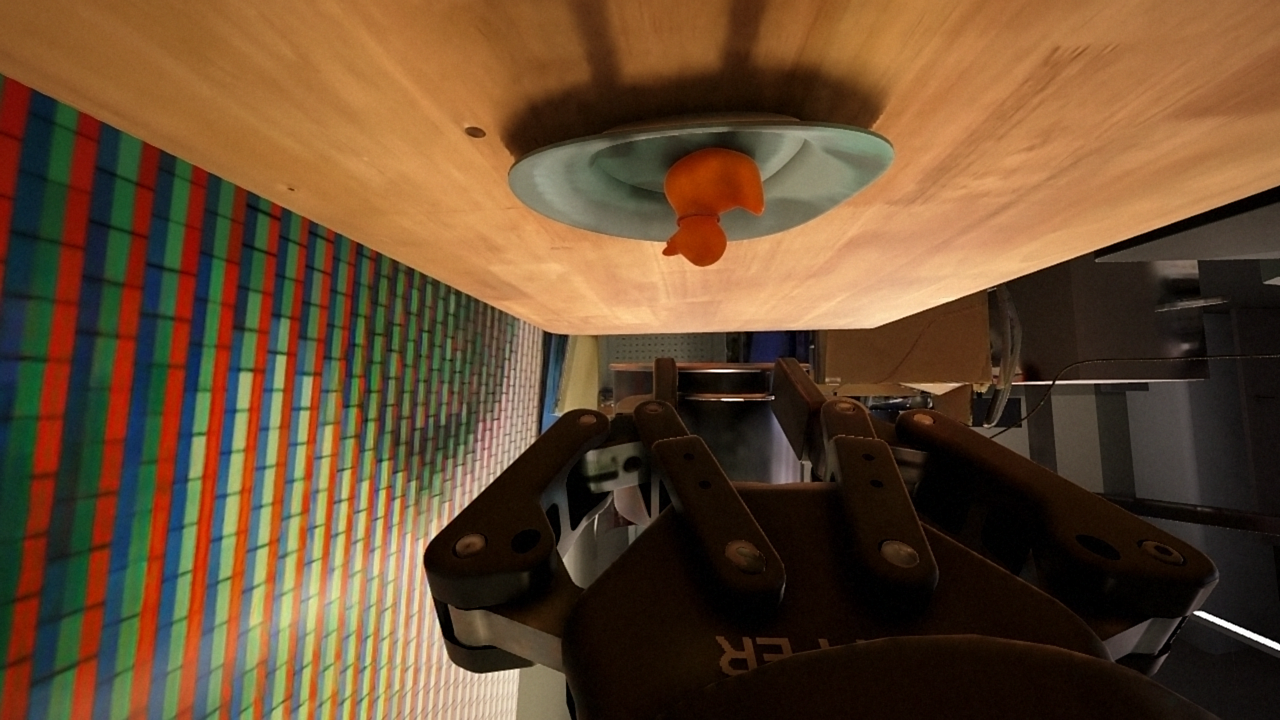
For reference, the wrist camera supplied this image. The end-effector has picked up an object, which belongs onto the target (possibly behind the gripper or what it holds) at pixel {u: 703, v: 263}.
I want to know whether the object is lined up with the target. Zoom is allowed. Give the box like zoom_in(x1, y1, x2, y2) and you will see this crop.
zoom_in(590, 200, 890, 500)
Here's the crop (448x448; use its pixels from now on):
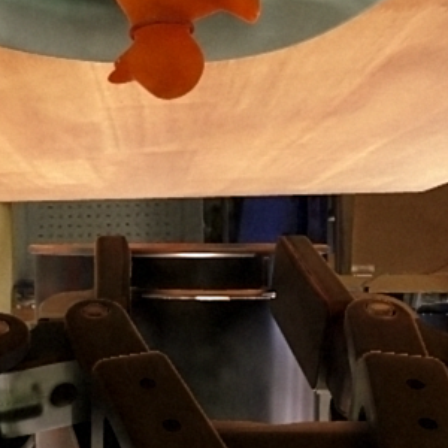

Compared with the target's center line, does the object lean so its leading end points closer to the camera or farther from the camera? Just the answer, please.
closer

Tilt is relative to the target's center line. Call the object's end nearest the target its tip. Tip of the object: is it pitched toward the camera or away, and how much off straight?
Toward, 4.6°
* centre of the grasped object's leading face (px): x=173, y=244
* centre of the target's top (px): x=169, y=94
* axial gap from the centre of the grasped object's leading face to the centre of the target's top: 5.0 cm
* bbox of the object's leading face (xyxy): [26, 243, 329, 246]
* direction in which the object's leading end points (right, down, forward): [-0.01, -1.00, 0.00]
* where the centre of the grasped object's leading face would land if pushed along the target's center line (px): x=169, y=96
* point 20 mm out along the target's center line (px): x=170, y=154

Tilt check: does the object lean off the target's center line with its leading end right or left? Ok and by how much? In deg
right, 1.0°
